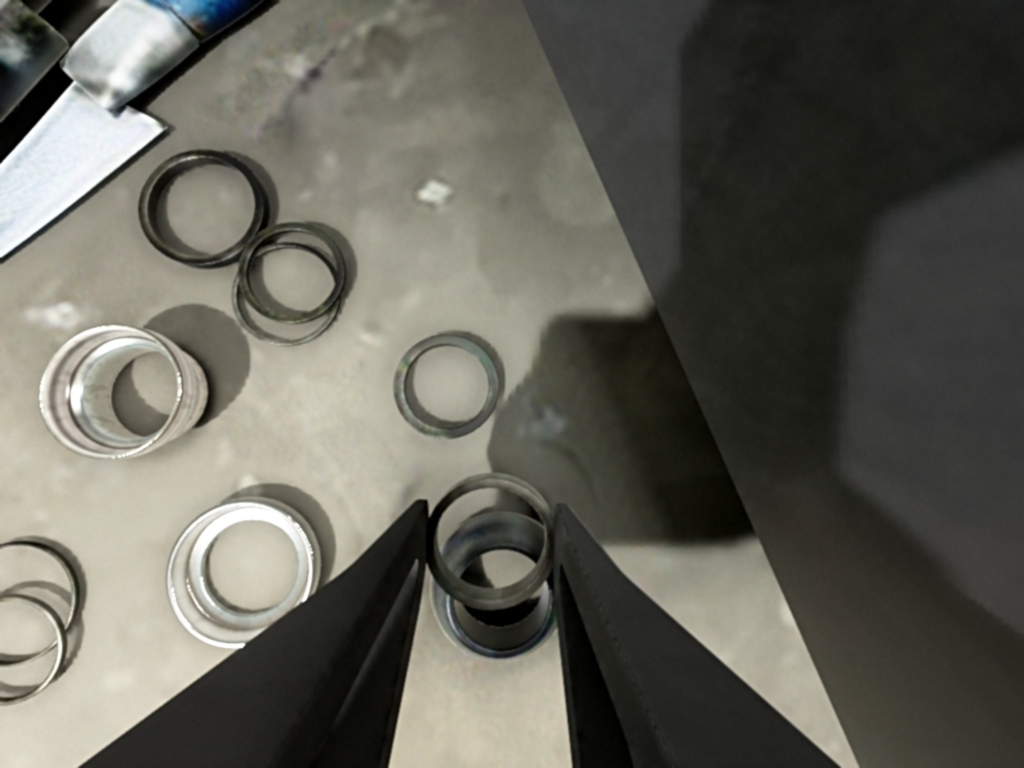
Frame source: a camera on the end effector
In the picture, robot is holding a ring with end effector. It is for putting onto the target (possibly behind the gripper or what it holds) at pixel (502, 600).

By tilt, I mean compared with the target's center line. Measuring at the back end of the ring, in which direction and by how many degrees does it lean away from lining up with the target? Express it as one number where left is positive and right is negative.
+2°
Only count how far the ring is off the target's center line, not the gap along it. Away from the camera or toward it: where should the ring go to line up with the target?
Away from it
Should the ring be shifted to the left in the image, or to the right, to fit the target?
It should be shifted to the right.
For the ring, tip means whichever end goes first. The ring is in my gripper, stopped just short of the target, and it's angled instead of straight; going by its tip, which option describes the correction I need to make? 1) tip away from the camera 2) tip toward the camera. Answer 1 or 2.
1
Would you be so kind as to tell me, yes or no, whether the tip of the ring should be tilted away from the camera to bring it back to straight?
Yes
